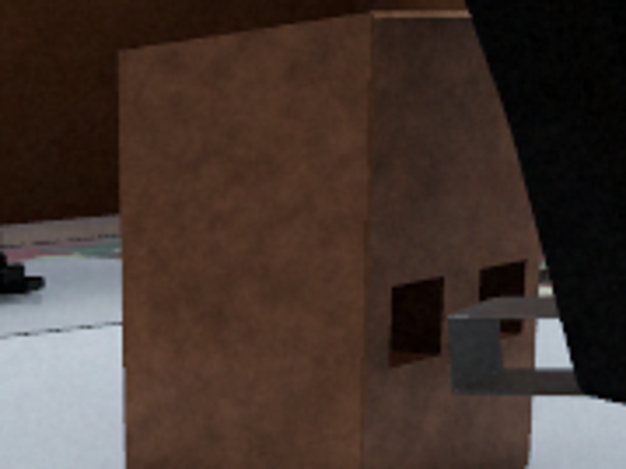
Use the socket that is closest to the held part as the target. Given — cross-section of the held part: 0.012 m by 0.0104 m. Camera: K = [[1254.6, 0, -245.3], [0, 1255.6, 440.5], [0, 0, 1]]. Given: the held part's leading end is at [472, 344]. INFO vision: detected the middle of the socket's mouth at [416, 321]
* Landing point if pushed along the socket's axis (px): [396, 339]
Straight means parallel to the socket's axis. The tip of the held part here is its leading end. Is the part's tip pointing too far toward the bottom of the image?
Yes
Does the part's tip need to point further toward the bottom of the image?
No
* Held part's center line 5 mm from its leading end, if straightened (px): [511, 347]
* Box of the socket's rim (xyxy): [389, 276, 444, 368]
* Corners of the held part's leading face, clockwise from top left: [444, 315], [493, 297], [498, 372], [451, 393]
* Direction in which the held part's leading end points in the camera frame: [-0.54, -0.06, 0.84]
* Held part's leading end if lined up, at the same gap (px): [493, 326]
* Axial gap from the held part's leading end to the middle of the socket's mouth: 10.4 mm
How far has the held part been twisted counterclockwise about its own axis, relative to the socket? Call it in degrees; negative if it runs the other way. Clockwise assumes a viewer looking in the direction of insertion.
5
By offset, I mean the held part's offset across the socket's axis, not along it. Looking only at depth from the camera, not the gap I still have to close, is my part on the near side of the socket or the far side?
It's on the near side.
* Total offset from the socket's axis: 5.3 mm
